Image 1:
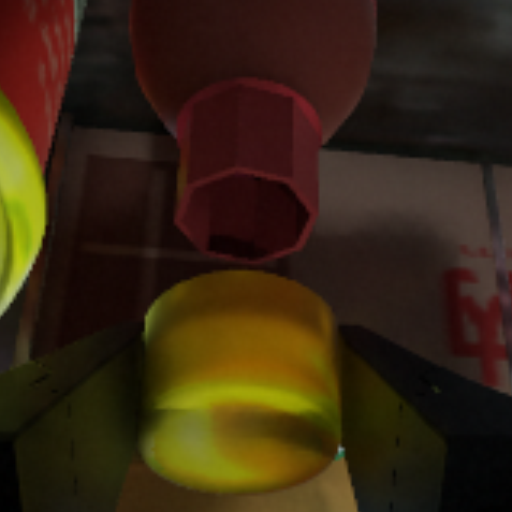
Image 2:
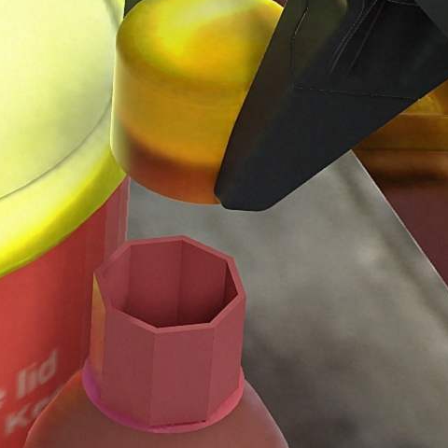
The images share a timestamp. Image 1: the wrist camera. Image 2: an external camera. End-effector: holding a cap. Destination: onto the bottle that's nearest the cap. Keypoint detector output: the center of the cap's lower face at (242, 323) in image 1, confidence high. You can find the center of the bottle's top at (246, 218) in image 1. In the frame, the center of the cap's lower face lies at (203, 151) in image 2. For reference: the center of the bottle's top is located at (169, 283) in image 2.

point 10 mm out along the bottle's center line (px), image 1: (244, 256)
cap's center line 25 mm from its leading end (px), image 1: (238, 444)
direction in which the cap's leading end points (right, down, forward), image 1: [-0.02, -0.80, 0.60]
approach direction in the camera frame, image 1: [-0.01, -0.80, 0.60]
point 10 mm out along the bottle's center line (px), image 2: (172, 242)
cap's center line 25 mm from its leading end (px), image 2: (212, 42)
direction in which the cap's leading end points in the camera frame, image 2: [-0.04, 0.75, 0.67]
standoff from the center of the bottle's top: 30.1 mm
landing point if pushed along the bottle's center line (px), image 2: (194, 277)
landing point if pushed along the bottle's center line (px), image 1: (247, 200)
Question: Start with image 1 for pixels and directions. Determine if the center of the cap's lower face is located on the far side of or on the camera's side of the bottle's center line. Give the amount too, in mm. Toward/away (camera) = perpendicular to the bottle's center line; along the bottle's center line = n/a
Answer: camera's side, 5.0 mm
